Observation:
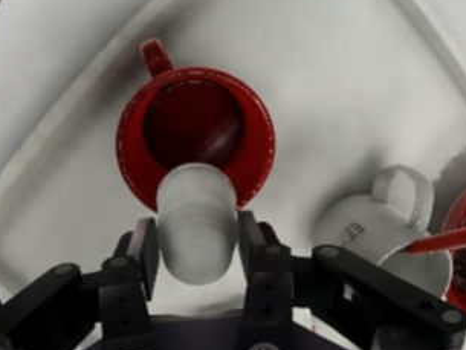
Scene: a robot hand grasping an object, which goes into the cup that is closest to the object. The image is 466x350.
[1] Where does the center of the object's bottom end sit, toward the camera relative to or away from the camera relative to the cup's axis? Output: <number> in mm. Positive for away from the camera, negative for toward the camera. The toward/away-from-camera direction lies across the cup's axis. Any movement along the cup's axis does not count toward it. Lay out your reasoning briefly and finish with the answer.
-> Leading end at (196, 200), cup at (196, 149)
Gap along the axis ≈ 1.8 mm
Pushed straight in, it lands at (196, 199)
Its miss has a component of 49.8 px away from the camera
Scale that way ≈ 1.69 px/mm
Offset = 49.8 / 1.69 = 29.5 mm
So: 29.5
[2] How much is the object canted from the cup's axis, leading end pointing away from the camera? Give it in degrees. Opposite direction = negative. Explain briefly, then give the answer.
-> Leading end at (196, 200)
50 mm back along its center line: (197, 238)
If it were straight, that would be at (197, 237)
The difference has a component of 0.5 px away from the camera
At about 1.98 px/mm, that's 0.5 / 1.98 = 0.3 mm
Its rear end leans asin(0.3 / 50) = 0° that way
So: 0
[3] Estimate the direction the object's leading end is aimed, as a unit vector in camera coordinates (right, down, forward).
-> [-0.09, -0.15, 0.98]
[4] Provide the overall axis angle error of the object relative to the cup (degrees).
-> 0
